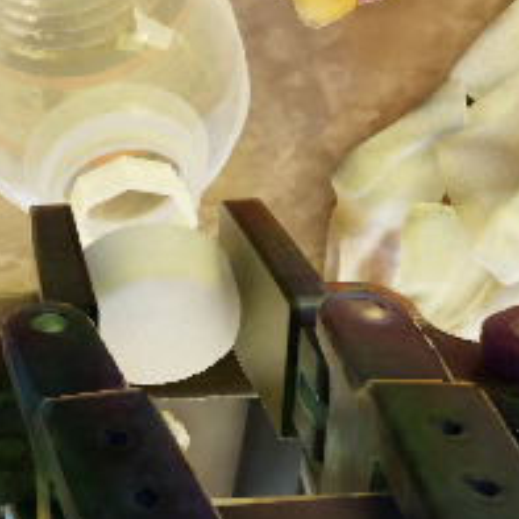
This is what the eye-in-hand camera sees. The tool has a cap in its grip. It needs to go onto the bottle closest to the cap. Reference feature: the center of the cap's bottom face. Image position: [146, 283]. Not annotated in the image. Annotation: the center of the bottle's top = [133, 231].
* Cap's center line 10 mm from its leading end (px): [156, 329]
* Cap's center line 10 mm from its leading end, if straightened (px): [157, 328]
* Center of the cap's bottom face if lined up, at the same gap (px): [146, 283]
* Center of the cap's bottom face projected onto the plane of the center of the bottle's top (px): [133, 230]

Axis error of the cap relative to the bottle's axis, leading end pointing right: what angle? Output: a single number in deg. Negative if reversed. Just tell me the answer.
1.5
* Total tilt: 1.6 degrees
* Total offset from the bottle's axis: 0.1 mm
